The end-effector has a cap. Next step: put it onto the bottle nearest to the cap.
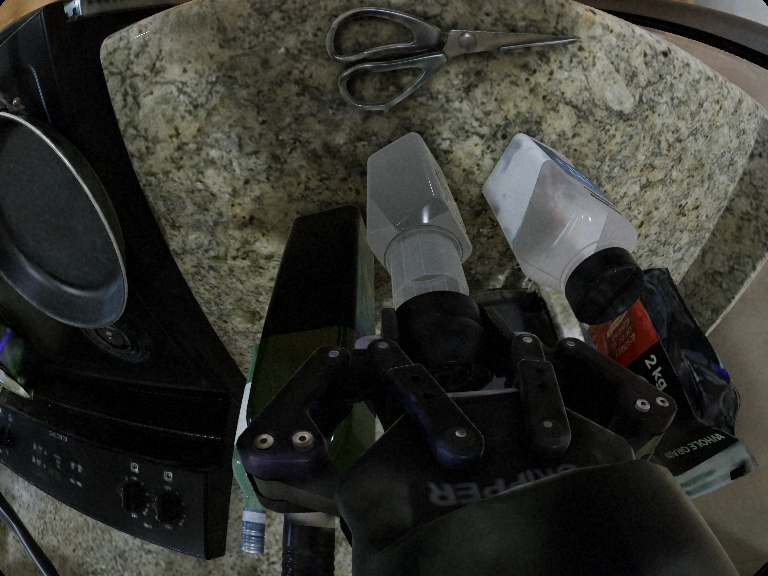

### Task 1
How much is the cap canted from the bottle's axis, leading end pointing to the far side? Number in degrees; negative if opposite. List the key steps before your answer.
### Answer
Leading end at x=435, y=318
30 mm back along its center line: x=443, y=367
If it were straight, that would be at x=443, y=366
The difference has a component of 1.5 px to the far side
At about 0.98 px/mm, that's 1.5 / 0.98 = 1.5 mm
Its back end leans asin(1.5 / 30) = 3° that way, so its leading end points to the near side
So: -3
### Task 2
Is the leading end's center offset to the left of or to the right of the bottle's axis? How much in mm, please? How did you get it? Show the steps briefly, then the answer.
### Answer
Leading end at x=435, y=318, bottle at x=431, y=299
Gap along the axis ≈ 6.1 mm
Pushed straight on, it lands at x=433, y=309
Its miss has a component of 0.6 px right
Scale that way ≈ 1.84 px/mm
Offset = 0.6 / 1.84 = 0.3 mm
So: right, 0.3 mm
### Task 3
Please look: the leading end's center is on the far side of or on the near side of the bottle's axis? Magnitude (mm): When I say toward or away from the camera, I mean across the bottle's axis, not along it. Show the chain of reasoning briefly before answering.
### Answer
Leading end at x=435, y=318, bottle at x=431, y=299
Gap along the axis ≈ 6.1 mm
Pushed straight on, it lands at x=433, y=309
Its miss has a component of 10.0 px to the far side
Scale that way ≈ 1.18 px/mm
Offset = 10.0 / 1.18 = 8.5 mm
So: far side, 8.5 mm
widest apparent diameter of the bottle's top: 76 px
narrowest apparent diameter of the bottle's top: 50 px
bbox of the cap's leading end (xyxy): [391, 290, 477, 341]
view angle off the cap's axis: 56°
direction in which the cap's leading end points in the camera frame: [-0.04, -0.76, 0.65]
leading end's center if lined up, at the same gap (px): x=432, y=308
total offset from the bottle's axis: 8.5 mm
